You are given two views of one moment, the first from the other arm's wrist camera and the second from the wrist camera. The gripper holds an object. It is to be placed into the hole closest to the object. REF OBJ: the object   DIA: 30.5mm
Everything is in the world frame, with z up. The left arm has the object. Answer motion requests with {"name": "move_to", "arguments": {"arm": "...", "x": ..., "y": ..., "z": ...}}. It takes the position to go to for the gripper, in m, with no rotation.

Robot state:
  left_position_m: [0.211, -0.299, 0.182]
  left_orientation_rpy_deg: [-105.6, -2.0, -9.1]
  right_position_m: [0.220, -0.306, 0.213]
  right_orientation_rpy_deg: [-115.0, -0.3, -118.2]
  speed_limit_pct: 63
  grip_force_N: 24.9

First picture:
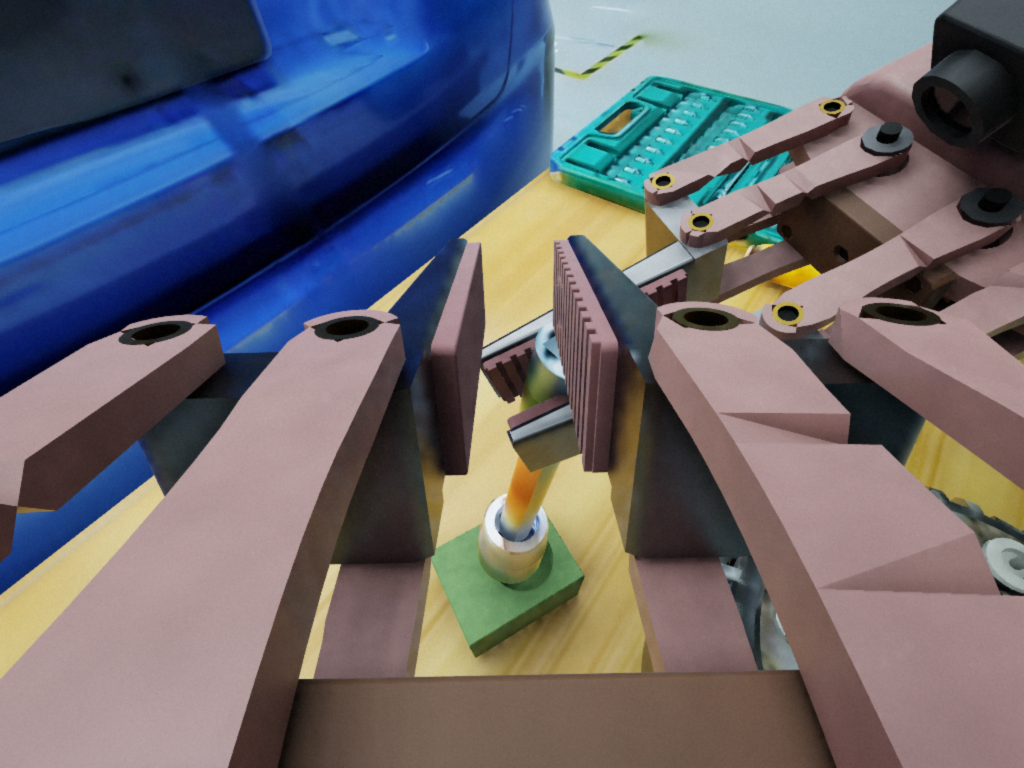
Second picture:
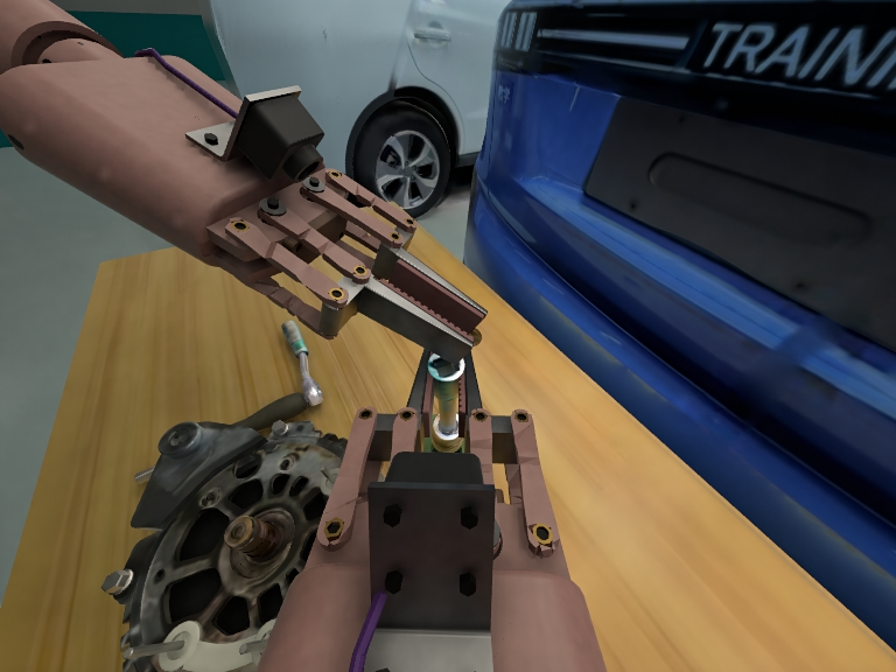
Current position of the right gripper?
[0.220, -0.306, 0.213]
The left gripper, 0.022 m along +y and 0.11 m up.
{"name": "move_to", "arguments": {"arm": "left", "x": 0.211, "y": -0.277, "z": 0.292}}
